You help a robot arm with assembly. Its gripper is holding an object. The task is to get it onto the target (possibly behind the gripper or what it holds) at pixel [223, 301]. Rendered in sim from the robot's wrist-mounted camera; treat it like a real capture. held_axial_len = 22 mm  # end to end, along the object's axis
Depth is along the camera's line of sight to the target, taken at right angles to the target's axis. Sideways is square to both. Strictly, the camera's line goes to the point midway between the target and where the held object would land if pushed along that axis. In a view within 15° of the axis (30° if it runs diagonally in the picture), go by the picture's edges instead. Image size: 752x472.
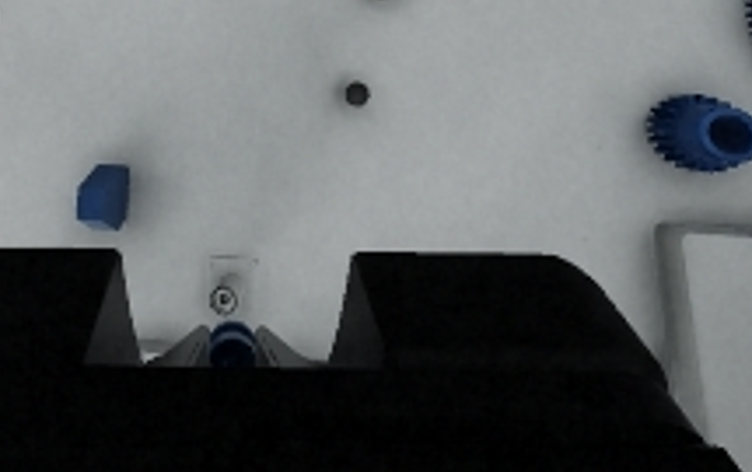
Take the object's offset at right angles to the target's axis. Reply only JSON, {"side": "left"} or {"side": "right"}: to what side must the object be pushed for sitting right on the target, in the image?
{"side": "left"}

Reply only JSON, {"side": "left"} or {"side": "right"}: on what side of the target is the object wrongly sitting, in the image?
{"side": "right"}

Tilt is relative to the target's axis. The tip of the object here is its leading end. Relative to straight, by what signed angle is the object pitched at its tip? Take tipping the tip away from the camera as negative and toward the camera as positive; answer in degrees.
-10°
